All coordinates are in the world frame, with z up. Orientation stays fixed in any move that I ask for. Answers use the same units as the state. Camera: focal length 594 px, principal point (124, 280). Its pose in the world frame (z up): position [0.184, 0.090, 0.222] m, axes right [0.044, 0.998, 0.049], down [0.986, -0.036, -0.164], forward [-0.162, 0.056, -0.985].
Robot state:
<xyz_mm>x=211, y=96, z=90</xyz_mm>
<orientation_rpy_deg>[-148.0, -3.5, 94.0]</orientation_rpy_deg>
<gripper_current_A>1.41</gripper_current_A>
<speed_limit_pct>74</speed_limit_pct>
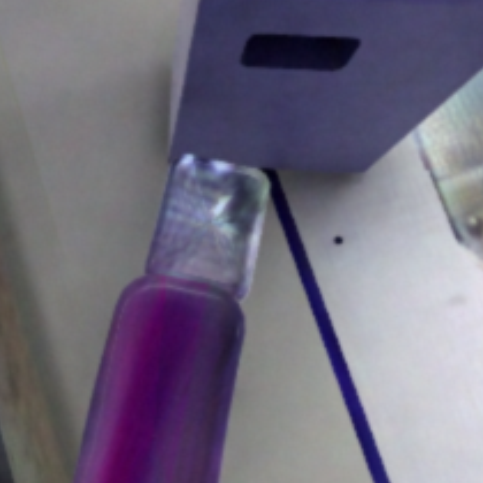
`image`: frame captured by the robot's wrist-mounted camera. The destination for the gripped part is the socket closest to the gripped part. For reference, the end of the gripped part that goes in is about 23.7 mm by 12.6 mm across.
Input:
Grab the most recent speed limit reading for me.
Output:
74%
